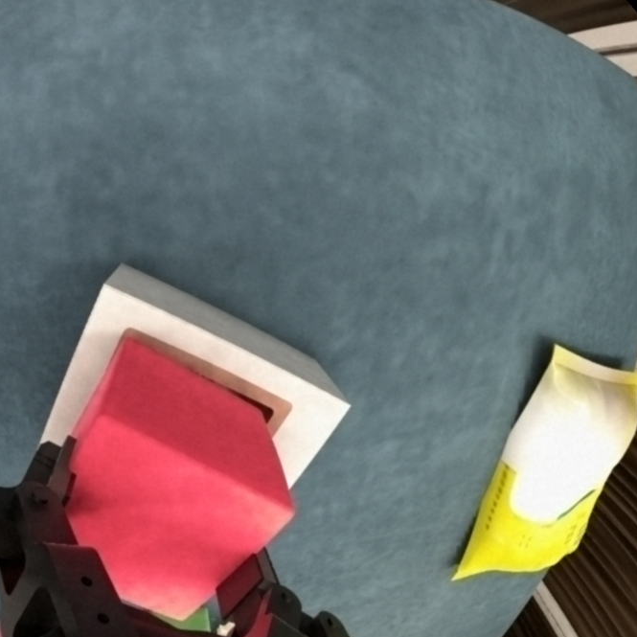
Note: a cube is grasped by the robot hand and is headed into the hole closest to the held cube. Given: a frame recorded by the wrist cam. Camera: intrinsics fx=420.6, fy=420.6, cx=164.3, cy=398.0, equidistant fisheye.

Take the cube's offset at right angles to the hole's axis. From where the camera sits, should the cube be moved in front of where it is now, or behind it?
behind
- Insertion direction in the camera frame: [0.02, -0.45, 0.90]
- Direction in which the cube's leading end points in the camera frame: [0.03, -0.45, 0.89]
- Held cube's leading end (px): (158, 432)
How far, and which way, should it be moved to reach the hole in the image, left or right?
7.1 mm right
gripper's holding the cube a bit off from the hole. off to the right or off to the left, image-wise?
to the left
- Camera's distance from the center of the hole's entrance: 20.0 cm
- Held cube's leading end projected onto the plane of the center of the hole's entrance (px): (158, 429)
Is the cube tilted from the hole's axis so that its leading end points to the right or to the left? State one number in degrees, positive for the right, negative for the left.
0
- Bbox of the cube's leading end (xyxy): [61, 333, 262, 509]
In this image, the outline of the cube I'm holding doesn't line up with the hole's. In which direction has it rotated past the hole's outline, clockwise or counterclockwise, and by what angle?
Clockwise, 5°.
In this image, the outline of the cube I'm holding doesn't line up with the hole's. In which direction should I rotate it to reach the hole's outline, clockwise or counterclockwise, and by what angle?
Counterclockwise, 5°.
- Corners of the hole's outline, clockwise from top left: (134, 344), (276, 409), (203, 515), (77, 466)
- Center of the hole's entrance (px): (172, 440)
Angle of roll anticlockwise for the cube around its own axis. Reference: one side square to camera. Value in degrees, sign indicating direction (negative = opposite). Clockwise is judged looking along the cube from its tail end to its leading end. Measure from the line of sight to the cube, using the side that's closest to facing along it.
-26
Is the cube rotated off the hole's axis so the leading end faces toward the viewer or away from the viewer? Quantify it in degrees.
Toward, 1°
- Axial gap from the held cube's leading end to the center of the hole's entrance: 2.3 mm
